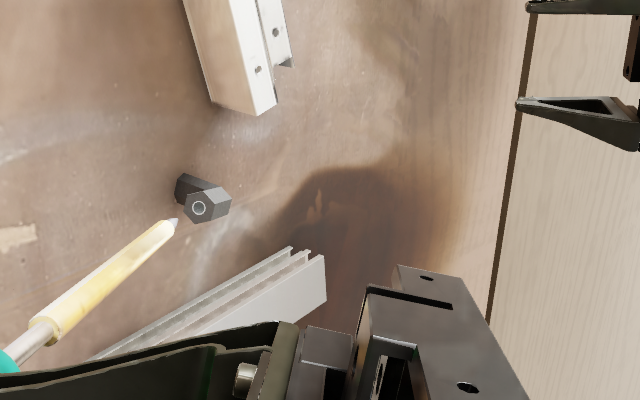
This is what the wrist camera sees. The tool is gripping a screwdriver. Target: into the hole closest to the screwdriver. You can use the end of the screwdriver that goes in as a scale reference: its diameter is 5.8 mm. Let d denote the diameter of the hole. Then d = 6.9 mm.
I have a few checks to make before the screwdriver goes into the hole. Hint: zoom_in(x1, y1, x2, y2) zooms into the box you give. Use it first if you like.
zoom_in(120, 180, 230, 290)
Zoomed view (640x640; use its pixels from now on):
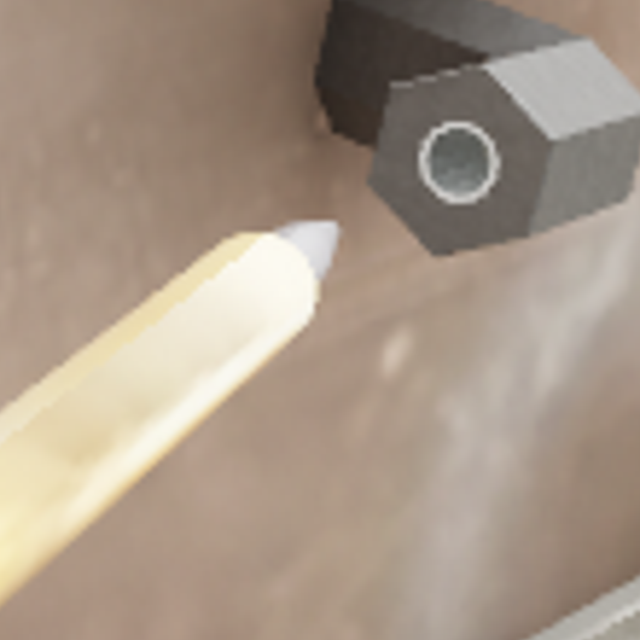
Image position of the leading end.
[328, 231]
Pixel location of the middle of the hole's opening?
[458, 162]
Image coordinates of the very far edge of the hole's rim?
[427, 171]
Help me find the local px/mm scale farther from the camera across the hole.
9.5
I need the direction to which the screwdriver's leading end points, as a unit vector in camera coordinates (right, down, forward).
[0.01, -0.16, 0.99]
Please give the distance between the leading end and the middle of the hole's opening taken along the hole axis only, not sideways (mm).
37.2 mm
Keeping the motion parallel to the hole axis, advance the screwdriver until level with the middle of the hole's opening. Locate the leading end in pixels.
[478, 182]
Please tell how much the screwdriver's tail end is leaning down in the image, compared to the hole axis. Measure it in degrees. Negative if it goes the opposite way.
6
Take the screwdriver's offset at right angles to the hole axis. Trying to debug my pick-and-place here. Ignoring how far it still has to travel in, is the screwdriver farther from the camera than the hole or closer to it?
Closer
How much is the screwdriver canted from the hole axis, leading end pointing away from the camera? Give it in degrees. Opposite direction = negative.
9
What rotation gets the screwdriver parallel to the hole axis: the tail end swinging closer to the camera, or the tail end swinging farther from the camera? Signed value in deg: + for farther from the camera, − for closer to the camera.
9
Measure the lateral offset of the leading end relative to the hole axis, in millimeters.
2.8 mm
